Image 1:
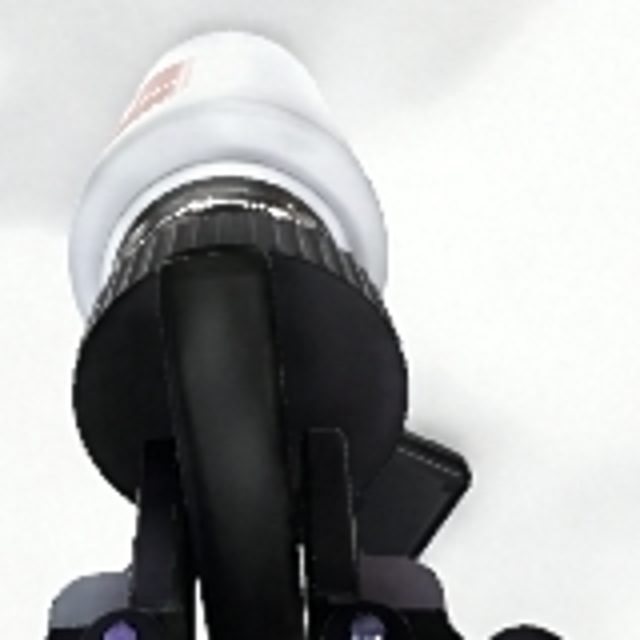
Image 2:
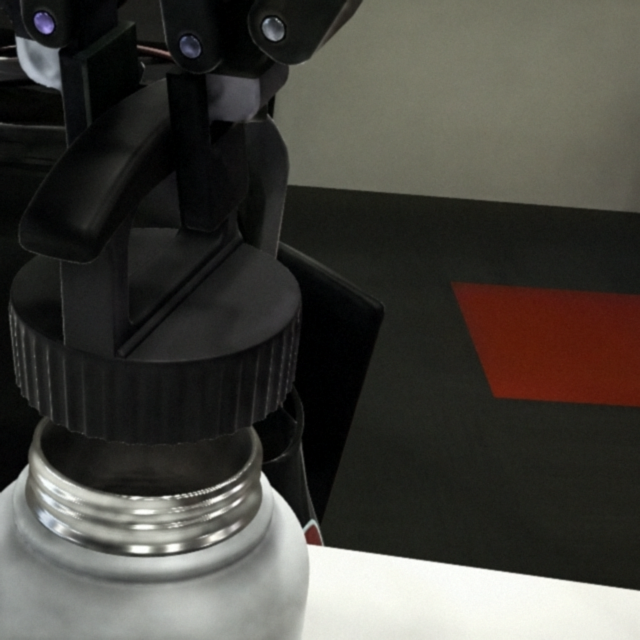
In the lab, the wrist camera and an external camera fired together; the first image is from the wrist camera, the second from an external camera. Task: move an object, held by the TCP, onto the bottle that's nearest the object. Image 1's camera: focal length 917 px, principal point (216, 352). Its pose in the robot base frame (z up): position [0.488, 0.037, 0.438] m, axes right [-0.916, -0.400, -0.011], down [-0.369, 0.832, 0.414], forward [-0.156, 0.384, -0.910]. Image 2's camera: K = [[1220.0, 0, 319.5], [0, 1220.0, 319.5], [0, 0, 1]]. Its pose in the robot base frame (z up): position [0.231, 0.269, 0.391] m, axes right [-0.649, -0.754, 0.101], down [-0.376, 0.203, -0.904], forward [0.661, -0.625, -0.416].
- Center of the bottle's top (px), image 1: (227, 313)
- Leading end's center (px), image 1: (238, 354)
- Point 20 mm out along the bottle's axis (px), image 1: (227, 347)
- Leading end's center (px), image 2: (157, 367)
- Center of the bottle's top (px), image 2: (147, 436)
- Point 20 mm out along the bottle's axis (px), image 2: (150, 367)
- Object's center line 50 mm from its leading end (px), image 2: (159, 179)
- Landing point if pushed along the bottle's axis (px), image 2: (153, 441)
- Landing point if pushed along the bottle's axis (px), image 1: (237, 318)
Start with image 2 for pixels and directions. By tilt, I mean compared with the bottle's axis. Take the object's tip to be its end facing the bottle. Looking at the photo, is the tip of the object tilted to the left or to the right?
To the right.
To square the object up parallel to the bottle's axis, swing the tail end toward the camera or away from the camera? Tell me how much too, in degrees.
Away, 4°
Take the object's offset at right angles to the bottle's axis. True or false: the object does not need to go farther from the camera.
False
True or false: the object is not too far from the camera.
True
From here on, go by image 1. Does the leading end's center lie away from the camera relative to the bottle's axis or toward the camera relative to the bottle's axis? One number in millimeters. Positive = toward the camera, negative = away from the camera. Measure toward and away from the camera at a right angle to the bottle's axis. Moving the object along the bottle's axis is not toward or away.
-1.2
